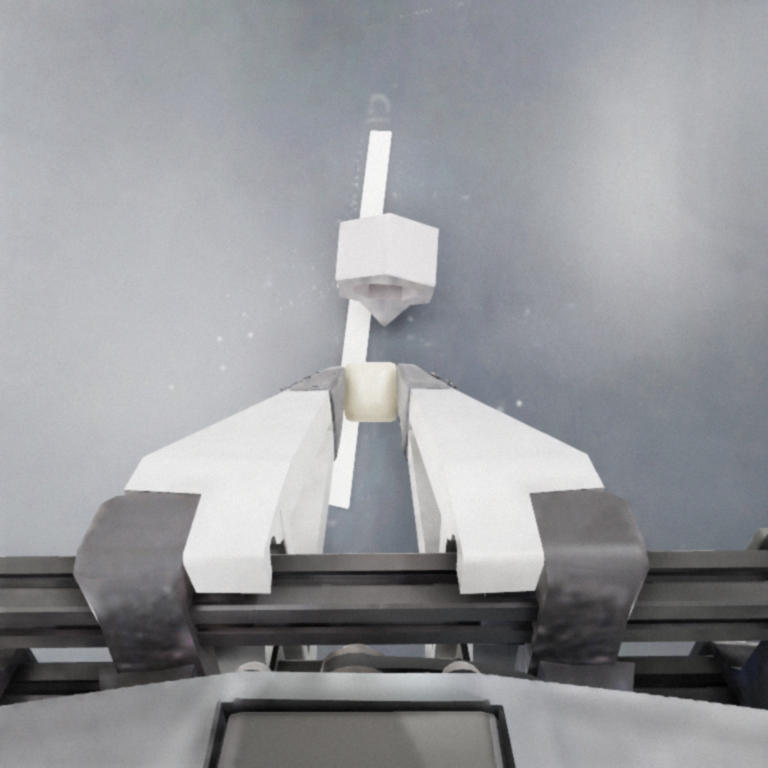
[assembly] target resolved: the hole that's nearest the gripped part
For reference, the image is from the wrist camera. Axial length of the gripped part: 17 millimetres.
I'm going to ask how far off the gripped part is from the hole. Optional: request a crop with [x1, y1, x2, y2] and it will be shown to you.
[230, 190, 470, 430]
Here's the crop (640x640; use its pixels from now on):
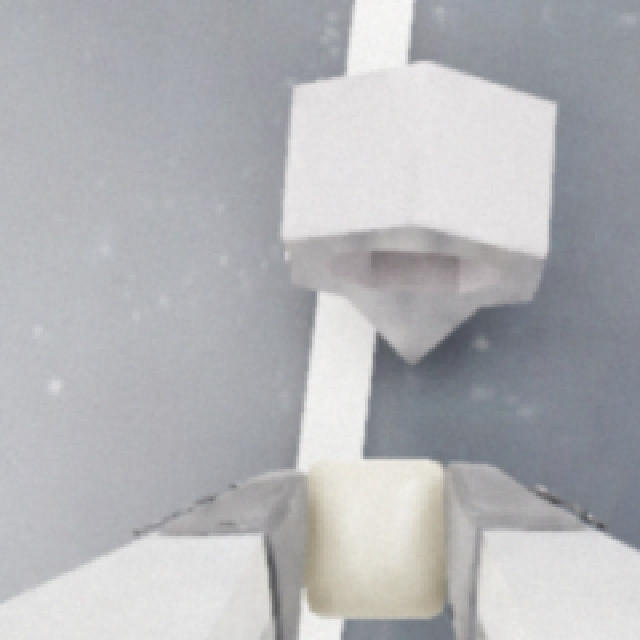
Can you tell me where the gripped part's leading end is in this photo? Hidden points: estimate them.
(375,463)
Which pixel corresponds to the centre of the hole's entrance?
(413,272)
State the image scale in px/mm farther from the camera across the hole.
2.7
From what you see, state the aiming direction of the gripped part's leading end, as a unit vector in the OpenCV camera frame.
[-0.01, -0.98, 0.20]
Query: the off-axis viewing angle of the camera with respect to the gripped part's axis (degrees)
77
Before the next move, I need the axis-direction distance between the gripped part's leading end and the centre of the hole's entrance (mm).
22.1
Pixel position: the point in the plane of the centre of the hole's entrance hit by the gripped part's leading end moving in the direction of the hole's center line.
(389,271)
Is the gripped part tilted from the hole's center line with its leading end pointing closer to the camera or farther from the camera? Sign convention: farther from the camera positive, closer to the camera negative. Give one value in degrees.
+3
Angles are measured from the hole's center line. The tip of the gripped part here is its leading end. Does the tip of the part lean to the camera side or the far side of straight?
It leans to the far side, by 3°.
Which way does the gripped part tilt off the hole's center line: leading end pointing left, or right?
Left
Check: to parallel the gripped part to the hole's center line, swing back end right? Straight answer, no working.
No
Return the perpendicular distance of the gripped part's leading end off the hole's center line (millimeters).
2.7
